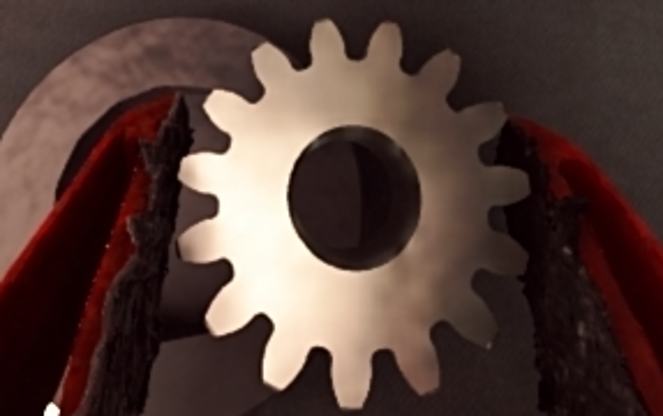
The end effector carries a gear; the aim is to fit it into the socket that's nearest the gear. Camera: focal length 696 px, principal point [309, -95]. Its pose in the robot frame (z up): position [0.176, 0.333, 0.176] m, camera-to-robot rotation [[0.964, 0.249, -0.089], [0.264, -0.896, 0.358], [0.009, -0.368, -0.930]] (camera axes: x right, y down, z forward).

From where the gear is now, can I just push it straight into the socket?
No. Shift the gear 30.1 mm left and 2.6 mm down in the image. Then guide it straight in.
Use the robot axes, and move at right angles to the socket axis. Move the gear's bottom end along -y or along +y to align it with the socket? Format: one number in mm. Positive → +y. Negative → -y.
-10.4
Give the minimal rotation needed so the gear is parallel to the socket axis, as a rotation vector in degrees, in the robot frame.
[0, 0, 0]
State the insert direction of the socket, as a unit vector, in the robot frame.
[0.00, 0.00, -1.00]
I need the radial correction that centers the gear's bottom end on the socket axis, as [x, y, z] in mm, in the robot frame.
[-28.3, -10.4, 0.0]
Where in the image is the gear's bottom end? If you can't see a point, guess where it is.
[341, 192]
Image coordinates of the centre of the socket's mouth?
[171, 205]
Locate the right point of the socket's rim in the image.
[289, 205]
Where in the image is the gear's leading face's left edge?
[200, 192]
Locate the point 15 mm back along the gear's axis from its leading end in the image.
[348, 194]
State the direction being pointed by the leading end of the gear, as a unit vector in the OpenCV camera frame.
[-0.01, 0.37, 0.93]
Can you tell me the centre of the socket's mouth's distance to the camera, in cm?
14.2 cm
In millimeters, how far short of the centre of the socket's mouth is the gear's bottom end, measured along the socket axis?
Unclear from nearly end-on: about 22 to 37 mm. A look from the side would help.
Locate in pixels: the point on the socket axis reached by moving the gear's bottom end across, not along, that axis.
[139, 211]
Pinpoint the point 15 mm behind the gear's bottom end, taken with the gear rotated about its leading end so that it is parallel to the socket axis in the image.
[347, 194]
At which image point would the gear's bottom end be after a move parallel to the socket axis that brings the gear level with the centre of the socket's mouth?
[334, 190]
